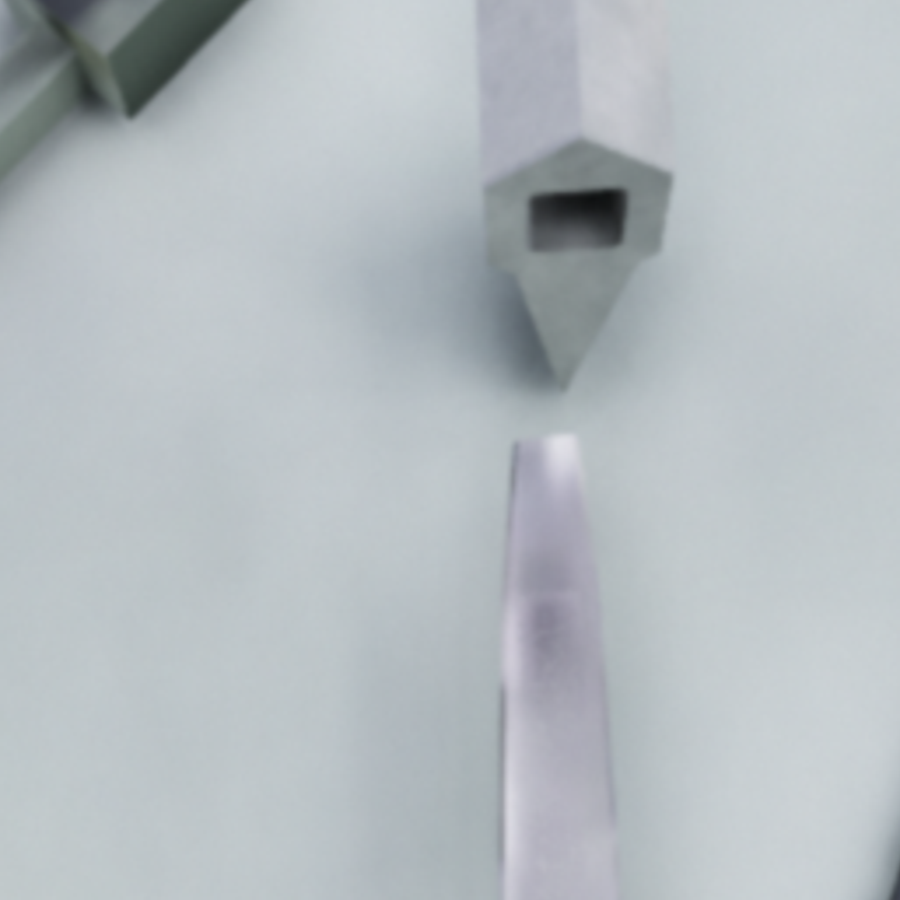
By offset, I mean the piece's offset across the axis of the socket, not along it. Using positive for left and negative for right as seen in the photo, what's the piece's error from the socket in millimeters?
+3.6 mm

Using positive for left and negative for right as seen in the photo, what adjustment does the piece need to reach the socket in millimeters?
-3.6 mm

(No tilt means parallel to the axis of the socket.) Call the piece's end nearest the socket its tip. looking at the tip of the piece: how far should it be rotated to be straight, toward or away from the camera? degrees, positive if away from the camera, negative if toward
-5°
